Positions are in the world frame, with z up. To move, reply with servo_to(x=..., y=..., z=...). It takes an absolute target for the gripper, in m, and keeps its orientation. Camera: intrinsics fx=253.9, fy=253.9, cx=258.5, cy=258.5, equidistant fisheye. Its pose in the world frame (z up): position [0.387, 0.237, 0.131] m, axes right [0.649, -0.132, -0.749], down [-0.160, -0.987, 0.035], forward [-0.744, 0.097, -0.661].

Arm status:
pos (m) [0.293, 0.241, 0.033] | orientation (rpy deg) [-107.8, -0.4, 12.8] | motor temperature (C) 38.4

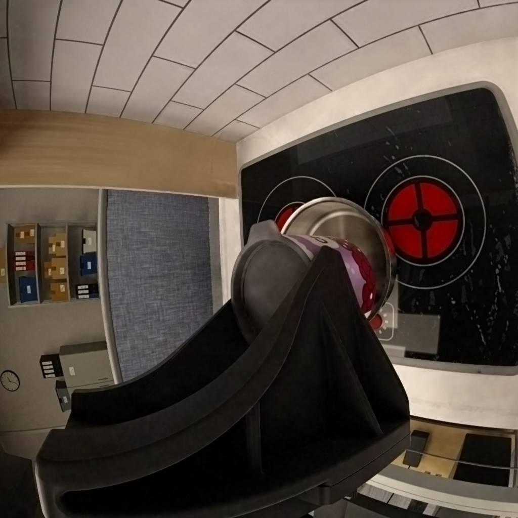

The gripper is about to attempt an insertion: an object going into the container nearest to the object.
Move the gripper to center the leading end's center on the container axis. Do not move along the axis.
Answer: servo_to(x=0.283, y=0.254, z=0.033)

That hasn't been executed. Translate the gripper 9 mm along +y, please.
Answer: servo_to(x=0.293, y=0.250, z=0.033)
